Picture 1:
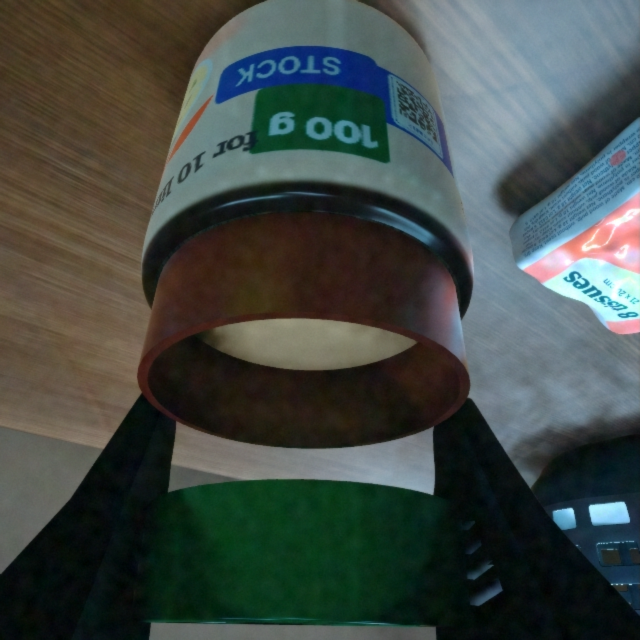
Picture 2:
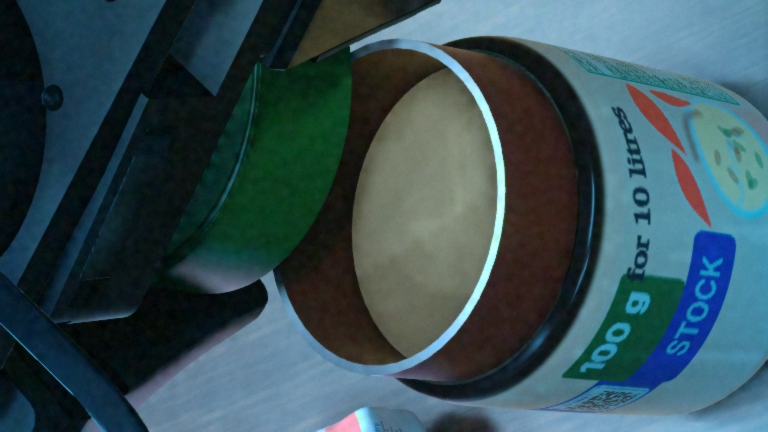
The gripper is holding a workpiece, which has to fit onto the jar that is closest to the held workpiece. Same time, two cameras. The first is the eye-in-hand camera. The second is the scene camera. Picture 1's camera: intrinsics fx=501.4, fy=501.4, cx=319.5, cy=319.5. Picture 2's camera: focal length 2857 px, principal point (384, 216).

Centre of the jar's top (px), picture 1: (304, 399)
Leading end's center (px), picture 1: (304, 516)
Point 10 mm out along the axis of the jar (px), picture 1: (302, 452)
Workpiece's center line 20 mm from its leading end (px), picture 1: (302, 621)
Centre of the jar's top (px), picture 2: (381, 206)
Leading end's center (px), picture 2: (222, 105)
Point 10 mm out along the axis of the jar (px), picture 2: (339, 200)
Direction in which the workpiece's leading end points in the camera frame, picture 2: [0.72, 0.10, 0.69]
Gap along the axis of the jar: 14.6 mm
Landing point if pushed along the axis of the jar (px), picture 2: (283, 115)
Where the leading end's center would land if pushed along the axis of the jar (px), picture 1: (306, 451)
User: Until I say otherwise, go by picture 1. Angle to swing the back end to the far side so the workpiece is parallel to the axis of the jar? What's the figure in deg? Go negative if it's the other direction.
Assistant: 0
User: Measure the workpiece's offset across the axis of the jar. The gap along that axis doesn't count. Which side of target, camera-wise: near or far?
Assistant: Far.
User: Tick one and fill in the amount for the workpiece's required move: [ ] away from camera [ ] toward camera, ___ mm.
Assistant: Toward camera, 31.8 mm
